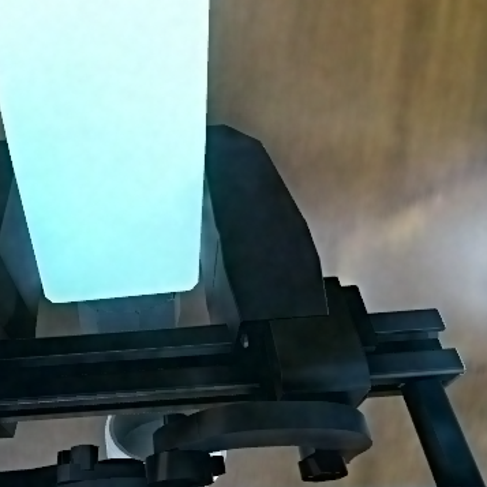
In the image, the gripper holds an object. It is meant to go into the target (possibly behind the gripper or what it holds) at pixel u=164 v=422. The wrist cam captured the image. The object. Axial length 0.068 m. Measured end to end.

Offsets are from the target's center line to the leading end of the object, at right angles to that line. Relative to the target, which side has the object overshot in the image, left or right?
Left
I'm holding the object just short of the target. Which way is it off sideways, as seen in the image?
Left.
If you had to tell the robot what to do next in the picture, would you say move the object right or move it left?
I'd say move it right.
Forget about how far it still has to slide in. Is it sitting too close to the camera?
No
